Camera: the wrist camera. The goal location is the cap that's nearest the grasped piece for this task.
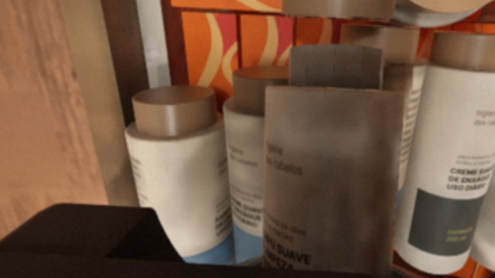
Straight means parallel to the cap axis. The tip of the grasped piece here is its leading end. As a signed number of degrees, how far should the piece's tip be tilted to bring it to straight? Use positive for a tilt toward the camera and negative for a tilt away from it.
+12.5°
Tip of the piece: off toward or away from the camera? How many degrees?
Away, 12.5°
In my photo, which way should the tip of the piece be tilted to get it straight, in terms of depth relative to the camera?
Toward the camera
